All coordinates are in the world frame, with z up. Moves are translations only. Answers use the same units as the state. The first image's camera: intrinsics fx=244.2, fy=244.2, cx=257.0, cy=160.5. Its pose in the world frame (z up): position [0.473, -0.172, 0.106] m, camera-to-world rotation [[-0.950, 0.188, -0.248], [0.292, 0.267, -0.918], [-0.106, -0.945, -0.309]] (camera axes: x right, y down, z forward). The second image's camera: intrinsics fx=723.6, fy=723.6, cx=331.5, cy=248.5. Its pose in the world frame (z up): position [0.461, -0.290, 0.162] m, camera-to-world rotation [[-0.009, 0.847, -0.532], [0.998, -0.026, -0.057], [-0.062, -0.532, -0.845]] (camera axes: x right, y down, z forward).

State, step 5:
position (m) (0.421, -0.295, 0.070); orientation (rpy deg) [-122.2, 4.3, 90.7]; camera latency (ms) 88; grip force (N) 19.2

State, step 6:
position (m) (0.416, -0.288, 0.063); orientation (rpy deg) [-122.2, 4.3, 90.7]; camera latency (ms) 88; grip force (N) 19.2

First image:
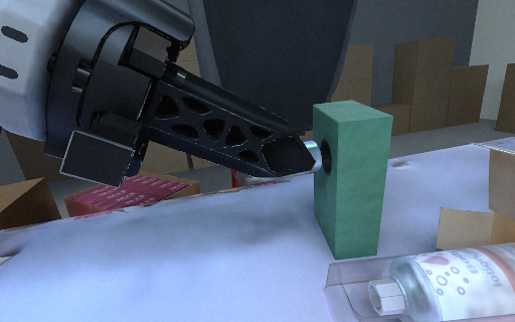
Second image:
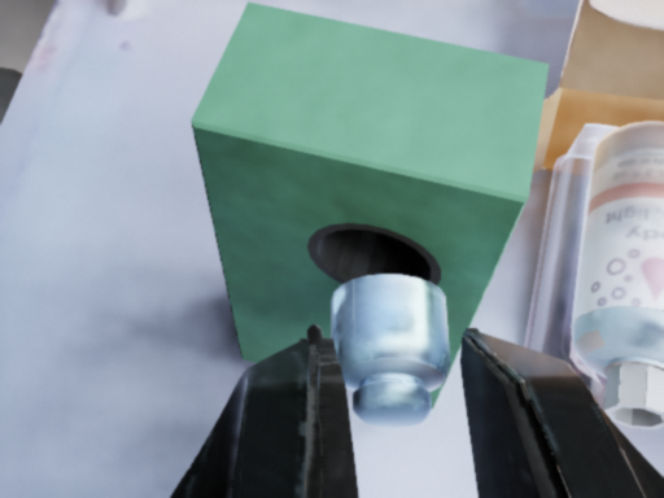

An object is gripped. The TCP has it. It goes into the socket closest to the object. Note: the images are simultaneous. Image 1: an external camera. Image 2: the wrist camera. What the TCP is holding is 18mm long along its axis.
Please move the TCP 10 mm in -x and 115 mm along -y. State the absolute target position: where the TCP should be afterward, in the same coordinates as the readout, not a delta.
(0.406, -0.403, 0.063)
